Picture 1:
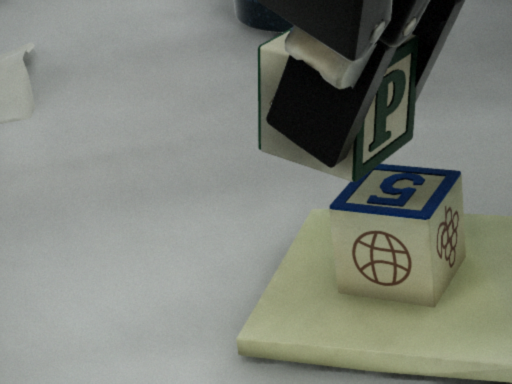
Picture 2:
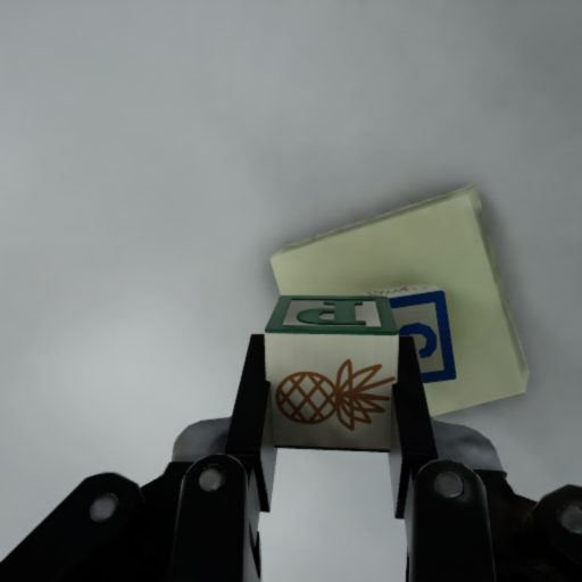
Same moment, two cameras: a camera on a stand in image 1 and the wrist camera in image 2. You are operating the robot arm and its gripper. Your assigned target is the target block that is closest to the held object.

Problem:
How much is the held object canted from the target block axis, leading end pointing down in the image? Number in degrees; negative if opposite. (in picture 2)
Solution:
-8.1
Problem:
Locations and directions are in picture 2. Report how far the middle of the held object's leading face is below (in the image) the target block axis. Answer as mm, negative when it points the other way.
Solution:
-3
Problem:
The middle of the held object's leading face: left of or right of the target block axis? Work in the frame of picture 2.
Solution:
Left
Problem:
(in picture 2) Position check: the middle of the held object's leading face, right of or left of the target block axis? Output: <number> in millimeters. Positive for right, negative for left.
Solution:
-22
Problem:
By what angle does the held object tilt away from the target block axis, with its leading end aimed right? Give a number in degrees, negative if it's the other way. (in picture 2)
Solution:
-0.7
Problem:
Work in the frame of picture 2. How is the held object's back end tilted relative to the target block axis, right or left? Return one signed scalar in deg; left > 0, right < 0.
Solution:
-0.7
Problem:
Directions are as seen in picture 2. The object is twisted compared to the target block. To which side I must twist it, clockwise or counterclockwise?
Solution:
Counterclockwise
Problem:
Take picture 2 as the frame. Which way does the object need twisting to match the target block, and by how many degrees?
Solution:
Counterclockwise, 9.9°
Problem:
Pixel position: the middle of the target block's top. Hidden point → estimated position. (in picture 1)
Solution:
(395, 188)
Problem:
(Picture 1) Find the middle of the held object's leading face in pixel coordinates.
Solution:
(336, 145)
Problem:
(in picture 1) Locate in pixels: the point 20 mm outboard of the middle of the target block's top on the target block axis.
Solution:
(390, 123)
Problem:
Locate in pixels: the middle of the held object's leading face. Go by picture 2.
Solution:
(333, 345)
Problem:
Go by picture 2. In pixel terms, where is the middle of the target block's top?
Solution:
(404, 341)
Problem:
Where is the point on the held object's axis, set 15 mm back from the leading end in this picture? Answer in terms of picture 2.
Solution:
(331, 367)
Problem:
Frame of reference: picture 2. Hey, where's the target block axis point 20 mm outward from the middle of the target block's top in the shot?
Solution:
(412, 356)
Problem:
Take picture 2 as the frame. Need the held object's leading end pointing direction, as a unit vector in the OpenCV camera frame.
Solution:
[0.10, -0.25, 0.96]
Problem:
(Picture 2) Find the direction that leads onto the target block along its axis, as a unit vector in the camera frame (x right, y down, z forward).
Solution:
[0.11, -0.11, 0.99]
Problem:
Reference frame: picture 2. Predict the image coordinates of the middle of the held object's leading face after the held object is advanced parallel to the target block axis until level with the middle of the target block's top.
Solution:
(335, 330)
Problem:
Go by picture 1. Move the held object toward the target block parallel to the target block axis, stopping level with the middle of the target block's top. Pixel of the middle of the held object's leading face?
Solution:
(344, 220)
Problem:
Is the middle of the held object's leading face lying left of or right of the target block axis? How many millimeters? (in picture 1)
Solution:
15 mm left
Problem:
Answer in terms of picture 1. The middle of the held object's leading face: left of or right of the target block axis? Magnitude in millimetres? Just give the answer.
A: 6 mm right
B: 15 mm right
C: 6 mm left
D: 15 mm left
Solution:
D
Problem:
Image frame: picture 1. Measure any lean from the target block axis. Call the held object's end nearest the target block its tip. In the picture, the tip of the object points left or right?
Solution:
left
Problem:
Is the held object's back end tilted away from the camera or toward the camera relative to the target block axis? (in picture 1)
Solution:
Toward
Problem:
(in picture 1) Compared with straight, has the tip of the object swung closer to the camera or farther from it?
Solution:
farther
